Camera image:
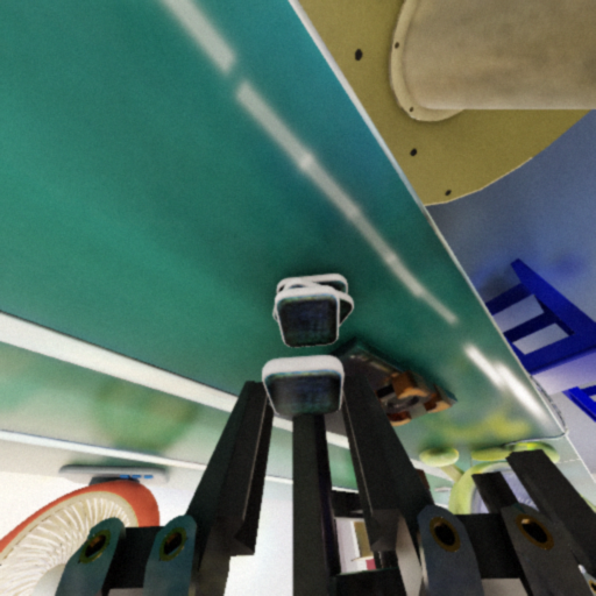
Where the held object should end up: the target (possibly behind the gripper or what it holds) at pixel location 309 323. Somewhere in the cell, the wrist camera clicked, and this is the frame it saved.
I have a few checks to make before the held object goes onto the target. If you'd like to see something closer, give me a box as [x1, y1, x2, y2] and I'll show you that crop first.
[210, 250, 380, 420]
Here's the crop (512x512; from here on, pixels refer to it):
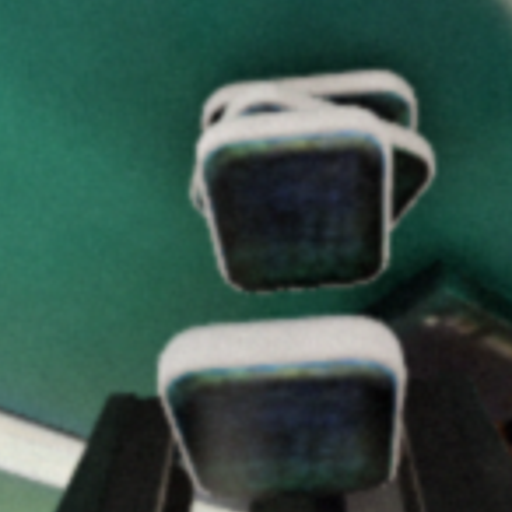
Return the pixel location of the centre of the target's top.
(299, 221)
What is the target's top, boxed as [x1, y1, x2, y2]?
[198, 129, 391, 294]
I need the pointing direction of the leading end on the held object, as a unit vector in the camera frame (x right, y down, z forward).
[-0.02, -0.65, 0.76]
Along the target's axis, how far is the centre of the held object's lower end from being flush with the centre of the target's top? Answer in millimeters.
30.6 mm
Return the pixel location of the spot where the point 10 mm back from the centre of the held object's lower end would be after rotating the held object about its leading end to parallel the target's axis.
(288, 437)
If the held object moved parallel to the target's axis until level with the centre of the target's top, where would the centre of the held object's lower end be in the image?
(278, 246)
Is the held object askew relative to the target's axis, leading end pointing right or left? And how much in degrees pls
0°
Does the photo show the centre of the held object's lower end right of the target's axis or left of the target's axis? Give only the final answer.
Left
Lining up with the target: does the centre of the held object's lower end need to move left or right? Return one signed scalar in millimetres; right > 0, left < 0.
4.8
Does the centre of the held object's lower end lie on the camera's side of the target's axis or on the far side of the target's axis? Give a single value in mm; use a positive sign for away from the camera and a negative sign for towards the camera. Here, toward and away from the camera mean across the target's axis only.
7.4
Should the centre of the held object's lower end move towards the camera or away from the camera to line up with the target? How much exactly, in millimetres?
7.4 mm towards
